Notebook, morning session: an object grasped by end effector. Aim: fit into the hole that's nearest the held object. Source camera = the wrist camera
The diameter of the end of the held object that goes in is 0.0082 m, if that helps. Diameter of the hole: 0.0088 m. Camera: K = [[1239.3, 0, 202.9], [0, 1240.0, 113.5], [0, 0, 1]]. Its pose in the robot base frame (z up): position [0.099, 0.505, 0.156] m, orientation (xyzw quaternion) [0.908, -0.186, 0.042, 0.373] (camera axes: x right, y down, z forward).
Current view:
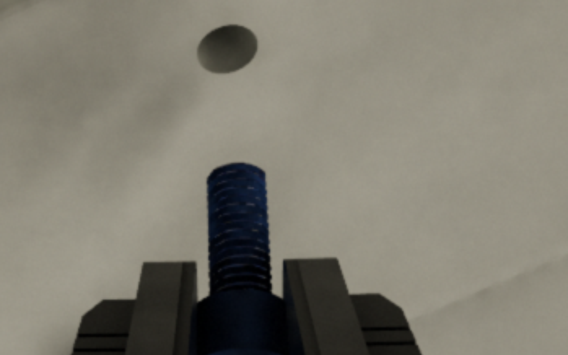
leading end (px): x=236, y=176
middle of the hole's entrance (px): x=227, y=50
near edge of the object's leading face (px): x=229, y=160
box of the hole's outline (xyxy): [197, 25, 257, 73]
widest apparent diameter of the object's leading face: 59 px
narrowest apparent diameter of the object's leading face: 32 px
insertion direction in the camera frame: [-0.22, -0.66, 0.72]
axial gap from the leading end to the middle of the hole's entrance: 20.6 mm
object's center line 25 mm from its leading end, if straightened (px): x=283, y=318
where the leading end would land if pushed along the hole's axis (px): x=203, y=79

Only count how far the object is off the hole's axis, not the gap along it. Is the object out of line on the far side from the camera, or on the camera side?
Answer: On the far side from the camera, 4.0 mm.

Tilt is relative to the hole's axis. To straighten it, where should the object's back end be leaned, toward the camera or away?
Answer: It should be leaned toward the camera.

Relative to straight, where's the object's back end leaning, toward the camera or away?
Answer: It's leaning away from the camera.

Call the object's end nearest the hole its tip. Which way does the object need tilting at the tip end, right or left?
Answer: Left

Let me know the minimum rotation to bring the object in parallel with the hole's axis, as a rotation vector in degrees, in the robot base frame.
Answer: [-8, 15, 0]

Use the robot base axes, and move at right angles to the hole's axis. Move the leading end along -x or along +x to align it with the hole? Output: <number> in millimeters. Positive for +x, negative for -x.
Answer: 5.0

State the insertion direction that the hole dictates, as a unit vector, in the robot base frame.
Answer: [0.00, 0.00, -1.00]

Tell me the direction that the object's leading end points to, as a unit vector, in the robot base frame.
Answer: [0.25, 0.13, -0.96]
